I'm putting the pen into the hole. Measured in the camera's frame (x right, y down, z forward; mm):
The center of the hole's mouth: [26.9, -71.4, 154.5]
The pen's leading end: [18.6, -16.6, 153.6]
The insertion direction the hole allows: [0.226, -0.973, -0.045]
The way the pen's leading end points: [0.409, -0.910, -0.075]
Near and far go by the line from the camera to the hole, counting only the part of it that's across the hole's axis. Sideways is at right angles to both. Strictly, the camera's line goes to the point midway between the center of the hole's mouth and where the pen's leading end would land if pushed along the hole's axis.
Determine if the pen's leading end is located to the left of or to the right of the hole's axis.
right
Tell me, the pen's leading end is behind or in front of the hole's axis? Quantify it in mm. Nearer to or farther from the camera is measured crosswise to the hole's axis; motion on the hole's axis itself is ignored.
in front, 3.0 mm
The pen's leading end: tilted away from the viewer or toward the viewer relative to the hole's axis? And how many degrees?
toward, 1°
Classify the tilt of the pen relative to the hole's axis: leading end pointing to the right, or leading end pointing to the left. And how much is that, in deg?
right, 11°
